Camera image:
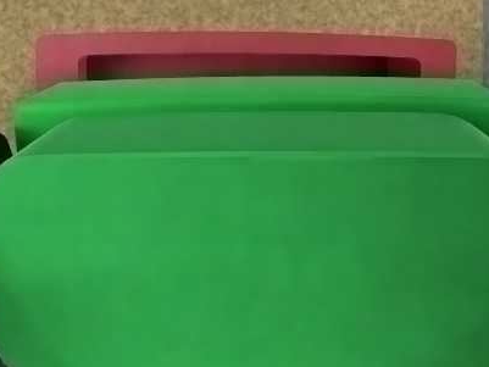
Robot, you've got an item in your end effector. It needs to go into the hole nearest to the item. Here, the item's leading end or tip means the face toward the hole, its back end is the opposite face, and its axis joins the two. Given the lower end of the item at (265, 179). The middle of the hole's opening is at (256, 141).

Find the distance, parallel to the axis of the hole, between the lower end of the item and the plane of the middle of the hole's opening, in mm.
Unclear when looking along the axis: about 19 to 32 mm. A look from the side would settle it.
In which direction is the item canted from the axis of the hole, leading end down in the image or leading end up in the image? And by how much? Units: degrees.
Up, 4 degrees
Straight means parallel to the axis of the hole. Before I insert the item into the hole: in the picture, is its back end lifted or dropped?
Dropped
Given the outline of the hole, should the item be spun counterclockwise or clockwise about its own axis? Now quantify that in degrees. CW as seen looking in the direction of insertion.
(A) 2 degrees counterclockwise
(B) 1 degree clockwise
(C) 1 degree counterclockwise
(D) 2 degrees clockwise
D
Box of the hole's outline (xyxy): [77, 55, 421, 232]
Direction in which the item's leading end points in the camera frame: [0.05, -0.34, 0.94]
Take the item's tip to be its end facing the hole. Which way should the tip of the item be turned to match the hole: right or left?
Left
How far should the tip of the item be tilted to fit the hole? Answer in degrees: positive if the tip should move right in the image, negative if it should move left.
-11°
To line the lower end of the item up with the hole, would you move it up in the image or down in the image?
Up
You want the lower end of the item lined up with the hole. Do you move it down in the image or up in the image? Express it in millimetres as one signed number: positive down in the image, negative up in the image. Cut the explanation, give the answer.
-2
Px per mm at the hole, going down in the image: 5.3
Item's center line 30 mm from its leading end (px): (262, 258)
